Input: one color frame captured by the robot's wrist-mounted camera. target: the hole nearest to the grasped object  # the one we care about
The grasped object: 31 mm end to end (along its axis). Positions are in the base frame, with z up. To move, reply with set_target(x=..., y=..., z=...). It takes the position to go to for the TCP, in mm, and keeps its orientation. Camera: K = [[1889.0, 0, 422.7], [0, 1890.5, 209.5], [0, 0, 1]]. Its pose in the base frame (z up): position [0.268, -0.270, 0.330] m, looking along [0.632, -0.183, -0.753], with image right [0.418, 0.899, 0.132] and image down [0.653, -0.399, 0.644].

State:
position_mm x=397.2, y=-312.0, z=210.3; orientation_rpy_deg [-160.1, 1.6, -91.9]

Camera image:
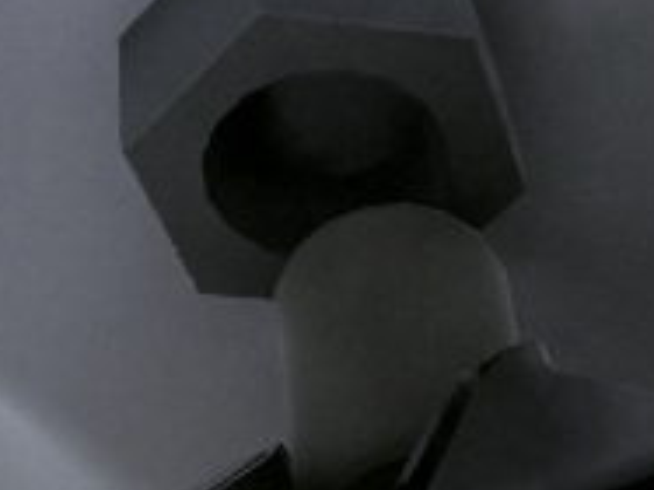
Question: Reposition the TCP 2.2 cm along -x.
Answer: set_target(x=375.2, y=-312.0, z=210.3)
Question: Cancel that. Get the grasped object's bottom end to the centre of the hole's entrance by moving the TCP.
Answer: set_target(x=382.8, y=-311.6, z=207.4)
